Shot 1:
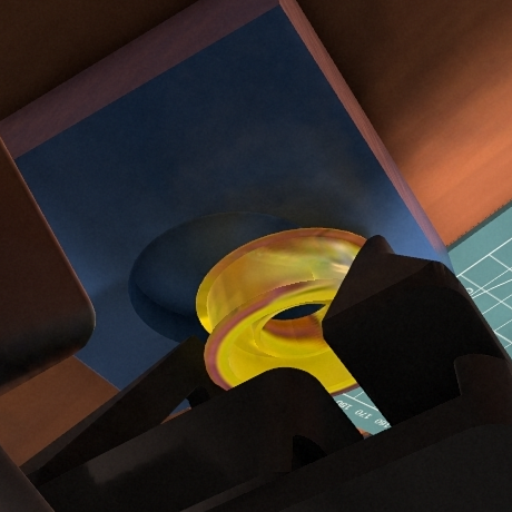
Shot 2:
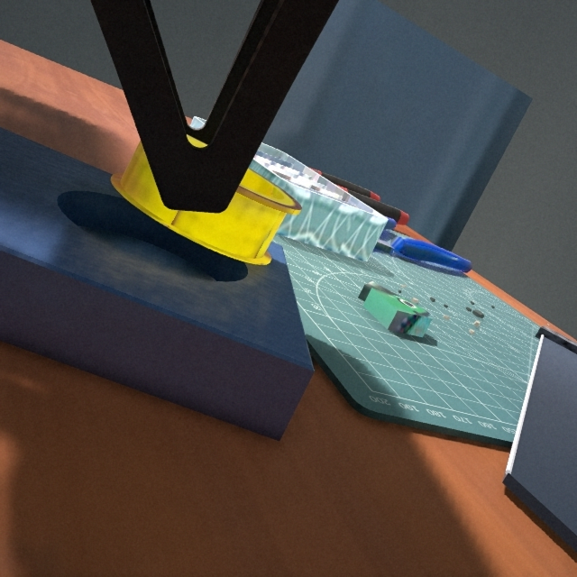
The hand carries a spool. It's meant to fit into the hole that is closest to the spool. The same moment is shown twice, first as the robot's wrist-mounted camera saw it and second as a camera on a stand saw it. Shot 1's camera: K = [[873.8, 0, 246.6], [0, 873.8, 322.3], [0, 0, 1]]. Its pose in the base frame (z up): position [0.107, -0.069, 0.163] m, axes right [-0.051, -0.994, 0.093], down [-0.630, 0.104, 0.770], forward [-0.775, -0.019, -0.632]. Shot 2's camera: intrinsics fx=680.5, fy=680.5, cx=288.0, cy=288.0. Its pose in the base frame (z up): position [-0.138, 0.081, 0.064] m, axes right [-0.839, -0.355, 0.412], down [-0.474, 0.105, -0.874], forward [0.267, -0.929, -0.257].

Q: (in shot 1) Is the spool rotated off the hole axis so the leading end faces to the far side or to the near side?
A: Near side
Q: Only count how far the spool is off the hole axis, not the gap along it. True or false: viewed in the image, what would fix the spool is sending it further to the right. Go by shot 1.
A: False
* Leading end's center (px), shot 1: [293, 294]
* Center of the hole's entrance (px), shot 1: [231, 286]
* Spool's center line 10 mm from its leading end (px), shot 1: [301, 327]
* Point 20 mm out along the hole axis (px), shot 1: [237, 349]
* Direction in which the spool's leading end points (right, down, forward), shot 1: [-0.15, -0.80, 0.58]
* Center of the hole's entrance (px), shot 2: [156, 234]
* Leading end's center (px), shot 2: [193, 218]
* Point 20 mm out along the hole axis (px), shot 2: [186, 162]
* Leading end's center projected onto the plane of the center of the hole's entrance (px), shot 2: [187, 233]
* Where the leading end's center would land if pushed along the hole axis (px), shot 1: [291, 281]
